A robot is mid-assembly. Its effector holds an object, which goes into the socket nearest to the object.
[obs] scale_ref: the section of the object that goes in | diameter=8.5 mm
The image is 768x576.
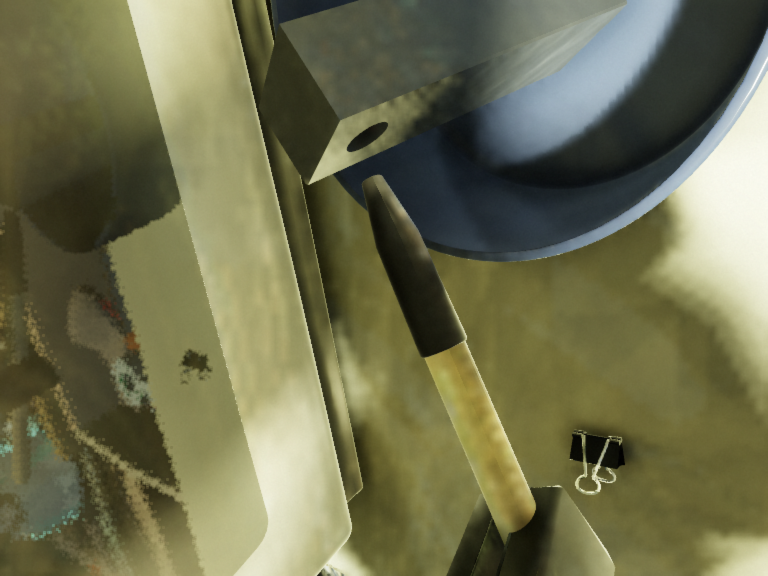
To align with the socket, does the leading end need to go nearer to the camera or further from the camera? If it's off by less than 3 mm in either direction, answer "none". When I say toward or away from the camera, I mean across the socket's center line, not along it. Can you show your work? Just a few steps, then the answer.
Leading end at (371, 178), socket at (367, 137)
Gap along the axis ≈ 7.2 mm
Pushed straight in, it lands at (350, 146)
Its miss has a component of 1.8 px nearer to the camera
Scale that way ≈ 1.59 px/mm
Offset = 1.8 / 1.59 = 1.1 mm
Answer: none
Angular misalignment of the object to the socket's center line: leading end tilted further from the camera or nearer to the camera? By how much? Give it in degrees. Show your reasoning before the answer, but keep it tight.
If it were straight, the object would be seen about 77° from end-on
It's seen about 75° from end-on
Its back end leans 77 - 75 = 2° nearer to the camera, so its leading end points further from the camera
Answer: Further, 2°
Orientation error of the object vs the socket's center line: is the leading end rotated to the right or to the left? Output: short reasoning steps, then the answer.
Leading end at (371, 178)
50 mm back along its center line: (480, 432)
If it were straight, that would be at (517, 411)
The difference has a component of 42.3 px to the left
At about 5.57 px/mm, that's 42.3 / 5.57 = 7.6 mm
Its back end leans asin(7.6 / 50) = 9° that way, so its leading end points to the right
Answer: Right
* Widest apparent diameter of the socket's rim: 49 px
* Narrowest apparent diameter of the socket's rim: 14 px
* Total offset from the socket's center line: 3.7 mm
